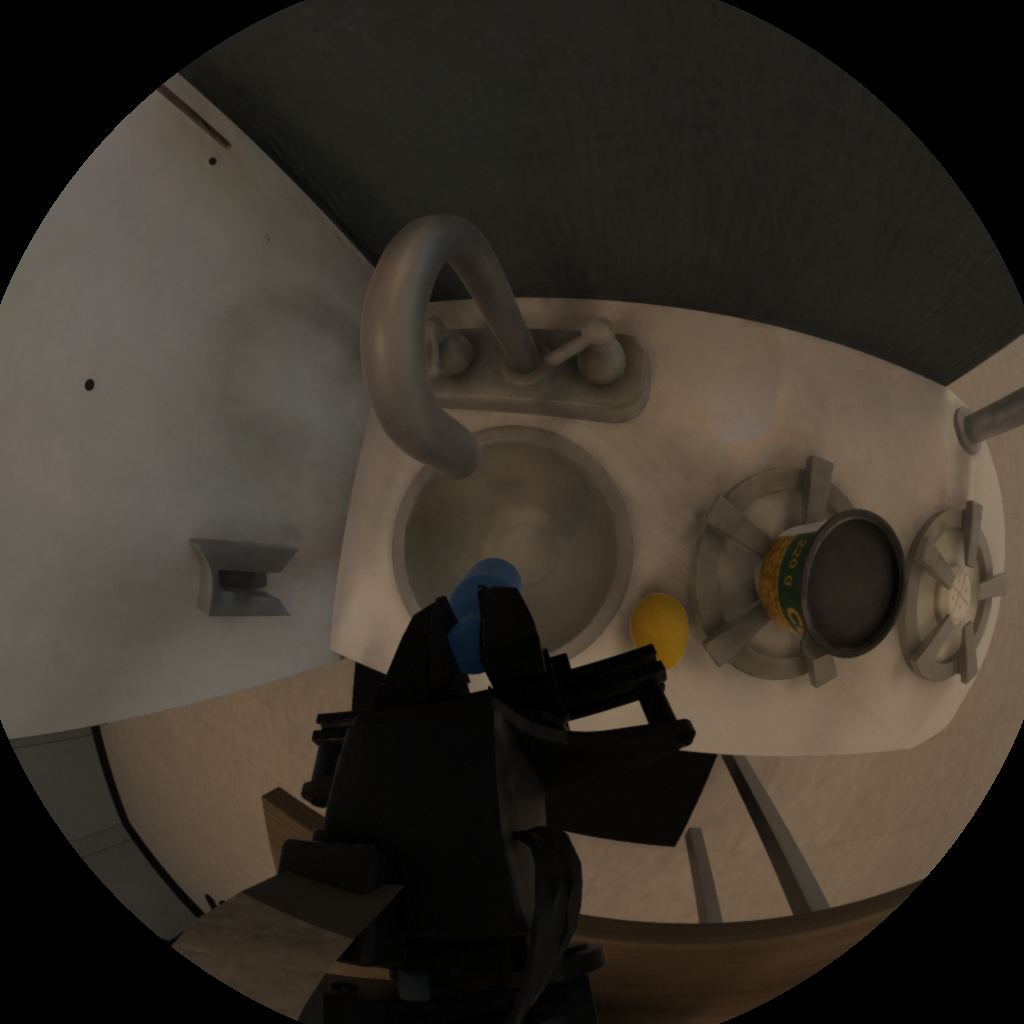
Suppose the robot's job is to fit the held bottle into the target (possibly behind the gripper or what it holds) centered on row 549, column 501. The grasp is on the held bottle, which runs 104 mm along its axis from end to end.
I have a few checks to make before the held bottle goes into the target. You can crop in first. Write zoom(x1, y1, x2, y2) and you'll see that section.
zoom(300, 410, 740, 850)
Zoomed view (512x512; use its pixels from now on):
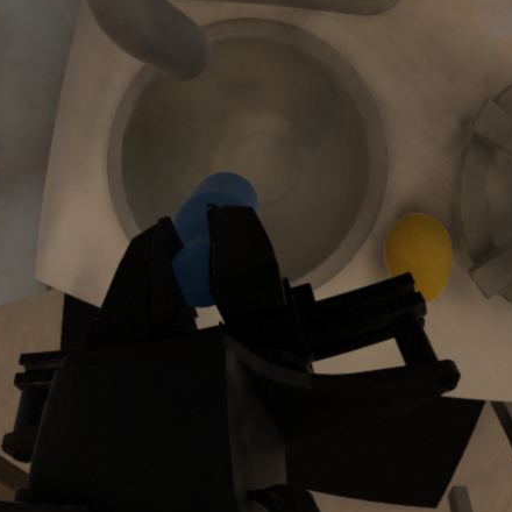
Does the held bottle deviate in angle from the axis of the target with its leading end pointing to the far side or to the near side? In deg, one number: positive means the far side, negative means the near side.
+13
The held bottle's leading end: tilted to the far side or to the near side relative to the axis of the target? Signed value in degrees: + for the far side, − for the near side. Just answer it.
+13
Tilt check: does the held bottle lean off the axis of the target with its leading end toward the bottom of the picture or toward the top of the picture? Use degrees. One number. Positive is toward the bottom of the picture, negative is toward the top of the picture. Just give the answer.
-8
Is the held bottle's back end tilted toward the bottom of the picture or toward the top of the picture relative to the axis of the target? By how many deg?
down, 8°
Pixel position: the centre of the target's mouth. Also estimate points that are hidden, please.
(234, 162)
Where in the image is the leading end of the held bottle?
(225, 204)
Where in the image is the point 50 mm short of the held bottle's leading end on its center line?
(216, 229)
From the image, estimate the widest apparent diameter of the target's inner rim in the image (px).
256 px
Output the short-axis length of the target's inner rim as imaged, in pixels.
246 px
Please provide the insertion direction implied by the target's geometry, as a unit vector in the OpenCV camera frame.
[0.26, 0.11, 0.96]
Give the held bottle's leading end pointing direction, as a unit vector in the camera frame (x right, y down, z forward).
[0.02, 0.00, 1.00]
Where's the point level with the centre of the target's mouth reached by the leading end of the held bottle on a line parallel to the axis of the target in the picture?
(235, 201)
